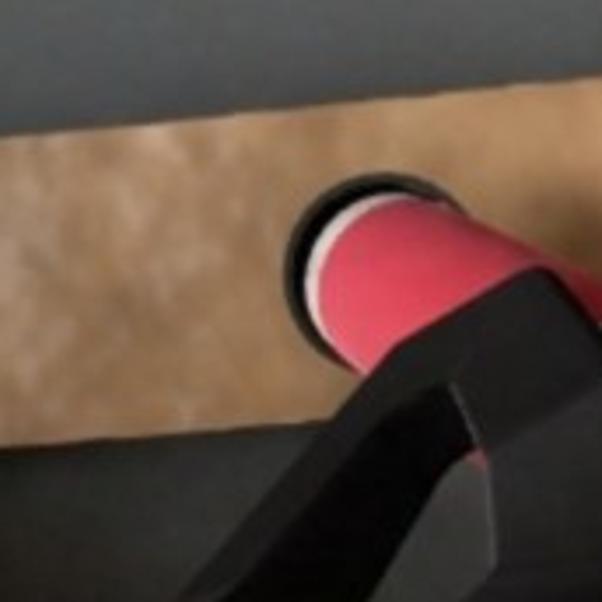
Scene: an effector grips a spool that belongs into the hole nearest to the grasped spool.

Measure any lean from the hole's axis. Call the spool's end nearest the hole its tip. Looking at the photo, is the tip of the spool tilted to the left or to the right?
To the left.
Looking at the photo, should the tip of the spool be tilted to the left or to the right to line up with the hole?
To the right.
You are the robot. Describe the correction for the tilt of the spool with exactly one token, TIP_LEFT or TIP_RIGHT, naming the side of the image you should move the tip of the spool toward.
TIP_RIGHT
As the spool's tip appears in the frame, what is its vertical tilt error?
Tip tilted up
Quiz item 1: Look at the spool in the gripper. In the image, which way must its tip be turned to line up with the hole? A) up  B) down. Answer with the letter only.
B
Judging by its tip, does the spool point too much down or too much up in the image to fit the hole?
up
